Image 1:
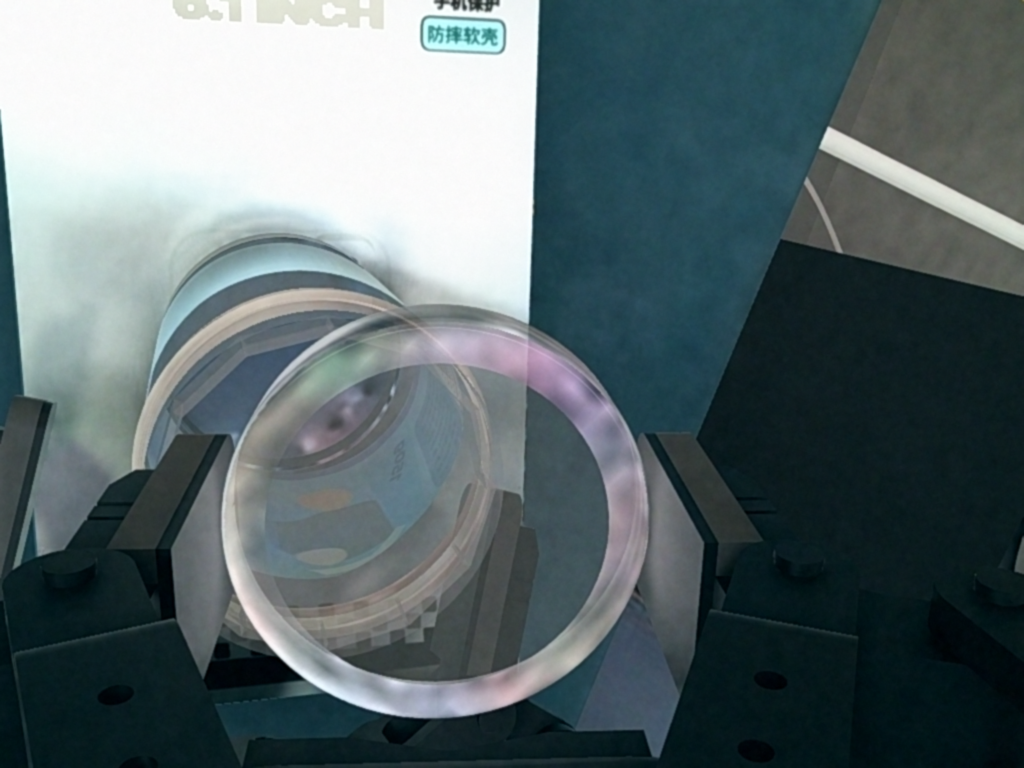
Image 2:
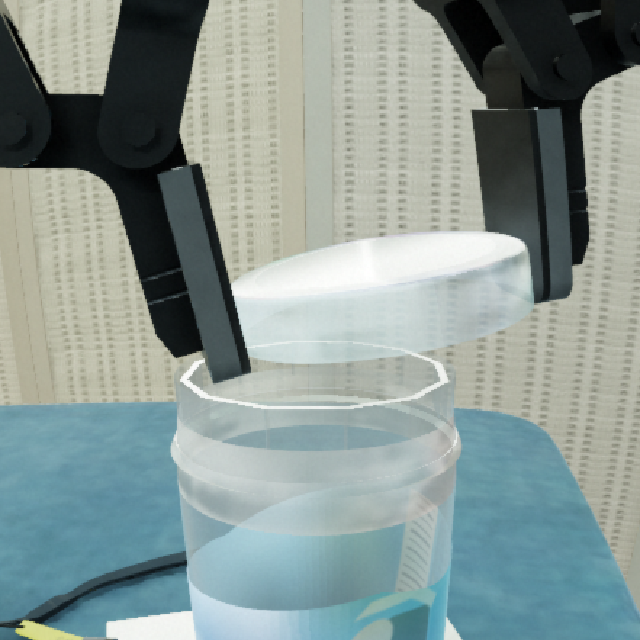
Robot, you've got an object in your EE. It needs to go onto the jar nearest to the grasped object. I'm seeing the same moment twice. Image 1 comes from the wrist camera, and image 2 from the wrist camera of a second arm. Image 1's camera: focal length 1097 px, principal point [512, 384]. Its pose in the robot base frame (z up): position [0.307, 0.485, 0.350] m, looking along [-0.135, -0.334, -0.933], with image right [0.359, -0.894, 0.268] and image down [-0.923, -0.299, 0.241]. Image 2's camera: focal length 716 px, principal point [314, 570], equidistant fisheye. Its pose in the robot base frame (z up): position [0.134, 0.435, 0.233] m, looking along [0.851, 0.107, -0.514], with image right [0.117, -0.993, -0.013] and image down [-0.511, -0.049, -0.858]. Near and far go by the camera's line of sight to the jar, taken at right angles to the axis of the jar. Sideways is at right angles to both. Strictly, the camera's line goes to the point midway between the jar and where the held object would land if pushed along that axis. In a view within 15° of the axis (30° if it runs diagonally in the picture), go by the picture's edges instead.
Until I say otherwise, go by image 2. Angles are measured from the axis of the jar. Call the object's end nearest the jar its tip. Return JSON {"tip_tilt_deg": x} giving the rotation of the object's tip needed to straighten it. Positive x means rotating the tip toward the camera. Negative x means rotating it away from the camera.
{"tip_tilt_deg": 3}
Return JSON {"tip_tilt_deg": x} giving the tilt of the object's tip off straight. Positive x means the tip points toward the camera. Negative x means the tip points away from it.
{"tip_tilt_deg": -3}
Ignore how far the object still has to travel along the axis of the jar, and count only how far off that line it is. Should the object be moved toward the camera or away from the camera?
toward the camera
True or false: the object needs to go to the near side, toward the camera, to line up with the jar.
True
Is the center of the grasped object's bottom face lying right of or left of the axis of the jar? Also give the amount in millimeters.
right, 13 mm
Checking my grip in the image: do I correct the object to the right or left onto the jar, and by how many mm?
Left, 13 mm
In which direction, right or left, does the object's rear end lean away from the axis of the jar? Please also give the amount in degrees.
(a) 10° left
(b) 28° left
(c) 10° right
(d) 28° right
a
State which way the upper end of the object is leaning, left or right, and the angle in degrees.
Left, 10 degrees
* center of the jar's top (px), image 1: [328, 490]
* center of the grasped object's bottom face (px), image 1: [438, 501]
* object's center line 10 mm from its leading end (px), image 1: [439, 528]
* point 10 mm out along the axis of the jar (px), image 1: [337, 514]
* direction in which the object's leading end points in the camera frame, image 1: [-0.09, -0.25, 0.96]
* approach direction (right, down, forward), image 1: [-0.27, -0.24, 0.93]
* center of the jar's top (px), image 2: [313, 368]
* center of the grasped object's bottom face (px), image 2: [384, 313]
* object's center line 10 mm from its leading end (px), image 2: [376, 262]
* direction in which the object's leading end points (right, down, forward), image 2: [0.19, 0.82, 0.55]
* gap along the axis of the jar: 10 mm
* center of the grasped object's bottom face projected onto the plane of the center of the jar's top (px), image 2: [383, 362]
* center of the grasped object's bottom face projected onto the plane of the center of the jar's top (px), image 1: [424, 478]
